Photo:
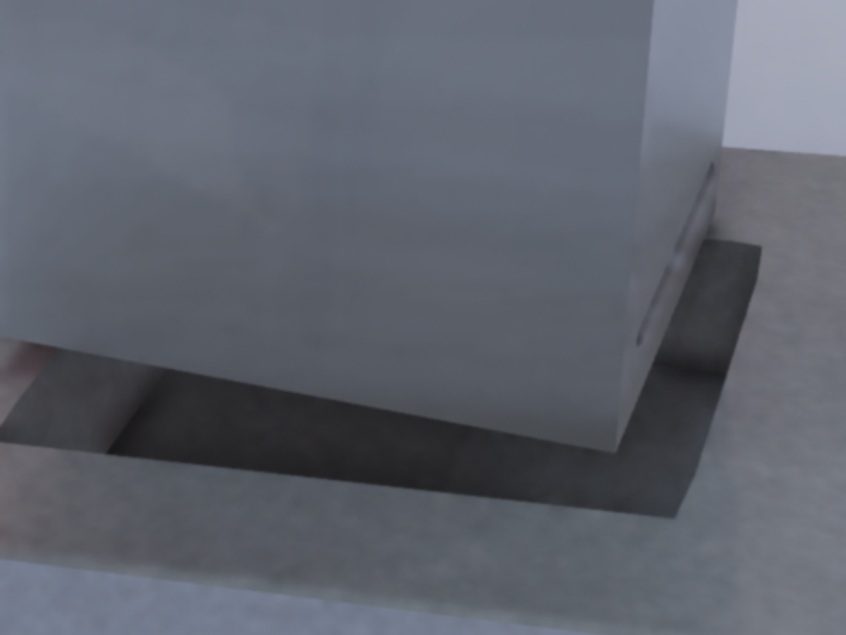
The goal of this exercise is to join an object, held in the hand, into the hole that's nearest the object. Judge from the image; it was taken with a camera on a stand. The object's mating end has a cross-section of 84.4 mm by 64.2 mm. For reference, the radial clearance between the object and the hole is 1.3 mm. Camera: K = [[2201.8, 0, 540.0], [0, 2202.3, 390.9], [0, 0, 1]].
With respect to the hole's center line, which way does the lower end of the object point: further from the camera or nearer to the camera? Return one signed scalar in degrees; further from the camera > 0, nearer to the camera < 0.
1
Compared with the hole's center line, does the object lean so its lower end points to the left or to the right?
Left
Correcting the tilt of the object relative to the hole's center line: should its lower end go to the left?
No
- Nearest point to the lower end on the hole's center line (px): (398, 305)
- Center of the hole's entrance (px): (401, 336)
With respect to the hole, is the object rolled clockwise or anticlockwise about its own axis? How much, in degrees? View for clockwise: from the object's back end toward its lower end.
Clockwise, 1°
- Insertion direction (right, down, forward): [0.03, 0.84, 0.54]
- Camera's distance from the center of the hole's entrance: 29.0 cm
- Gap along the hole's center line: 4.7 mm
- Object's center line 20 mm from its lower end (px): (368, 134)
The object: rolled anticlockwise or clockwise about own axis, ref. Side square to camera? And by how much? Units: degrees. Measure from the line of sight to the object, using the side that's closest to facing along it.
Clockwise, 18°
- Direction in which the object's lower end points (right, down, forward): [-0.05, 0.84, 0.55]
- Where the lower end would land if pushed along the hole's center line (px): (370, 298)
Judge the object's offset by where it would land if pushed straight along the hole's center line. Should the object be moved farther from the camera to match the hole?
No
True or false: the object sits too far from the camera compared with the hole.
True
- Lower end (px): (367, 268)
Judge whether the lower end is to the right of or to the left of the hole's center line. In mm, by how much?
Left, 3.7 mm
